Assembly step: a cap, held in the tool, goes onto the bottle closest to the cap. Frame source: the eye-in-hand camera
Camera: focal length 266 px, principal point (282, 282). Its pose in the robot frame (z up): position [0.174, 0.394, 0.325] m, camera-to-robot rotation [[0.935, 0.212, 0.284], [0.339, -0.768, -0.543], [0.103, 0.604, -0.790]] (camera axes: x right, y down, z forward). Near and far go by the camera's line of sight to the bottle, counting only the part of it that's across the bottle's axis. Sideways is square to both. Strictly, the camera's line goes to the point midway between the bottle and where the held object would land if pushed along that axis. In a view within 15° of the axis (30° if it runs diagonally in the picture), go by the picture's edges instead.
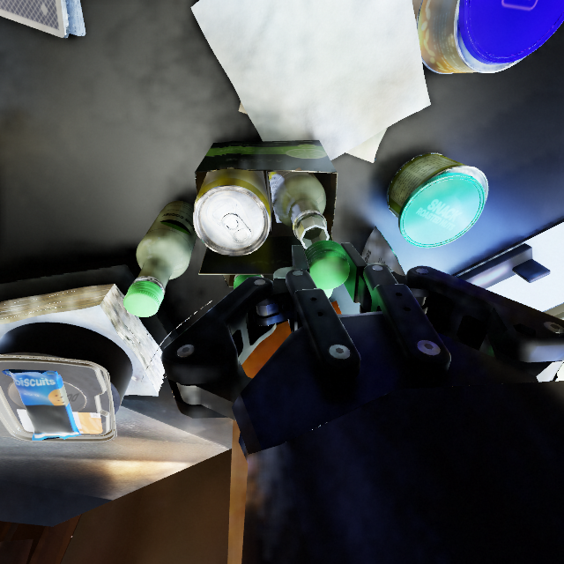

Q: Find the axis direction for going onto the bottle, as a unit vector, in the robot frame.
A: [0.00, 0.00, -1.00]
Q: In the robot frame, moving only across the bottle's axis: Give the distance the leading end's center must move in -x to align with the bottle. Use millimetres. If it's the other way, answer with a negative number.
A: -1.4
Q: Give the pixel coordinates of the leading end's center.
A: (322, 256)
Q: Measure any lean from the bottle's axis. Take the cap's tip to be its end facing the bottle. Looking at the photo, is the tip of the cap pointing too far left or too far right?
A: It's pointing too far right.
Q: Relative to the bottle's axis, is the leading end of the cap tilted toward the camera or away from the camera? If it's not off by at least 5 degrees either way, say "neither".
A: neither
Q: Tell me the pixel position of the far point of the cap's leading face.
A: (329, 271)
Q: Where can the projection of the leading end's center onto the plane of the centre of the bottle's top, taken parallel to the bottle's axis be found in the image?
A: (314, 235)
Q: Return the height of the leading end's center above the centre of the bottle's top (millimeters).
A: 27.4 mm
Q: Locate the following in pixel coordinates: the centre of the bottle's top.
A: (314, 238)
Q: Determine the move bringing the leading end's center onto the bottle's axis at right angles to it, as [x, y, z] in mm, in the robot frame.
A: [1.4, -2.0, 0.0]
